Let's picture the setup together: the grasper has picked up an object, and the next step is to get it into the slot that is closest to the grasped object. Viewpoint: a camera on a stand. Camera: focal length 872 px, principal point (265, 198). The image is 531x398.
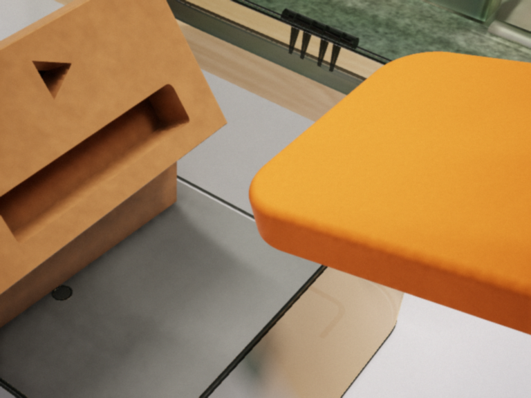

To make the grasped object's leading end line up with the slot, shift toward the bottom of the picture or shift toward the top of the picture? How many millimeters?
0 mm
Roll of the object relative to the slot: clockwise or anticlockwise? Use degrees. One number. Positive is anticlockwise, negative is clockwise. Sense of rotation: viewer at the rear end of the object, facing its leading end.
1
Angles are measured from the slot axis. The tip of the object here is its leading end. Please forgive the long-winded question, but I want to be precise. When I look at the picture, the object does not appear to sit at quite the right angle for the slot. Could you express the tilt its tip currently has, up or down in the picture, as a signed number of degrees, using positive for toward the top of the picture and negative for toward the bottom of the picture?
+15°
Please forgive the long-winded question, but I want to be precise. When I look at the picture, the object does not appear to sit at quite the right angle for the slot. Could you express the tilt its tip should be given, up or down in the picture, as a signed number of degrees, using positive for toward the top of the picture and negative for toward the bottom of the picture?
-15°
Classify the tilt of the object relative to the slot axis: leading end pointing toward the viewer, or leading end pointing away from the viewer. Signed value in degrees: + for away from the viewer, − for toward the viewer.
-7
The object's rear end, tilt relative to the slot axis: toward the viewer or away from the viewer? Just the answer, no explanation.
Away
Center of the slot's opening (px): (100, 158)
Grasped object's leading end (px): (325, 132)
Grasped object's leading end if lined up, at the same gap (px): (324, 132)
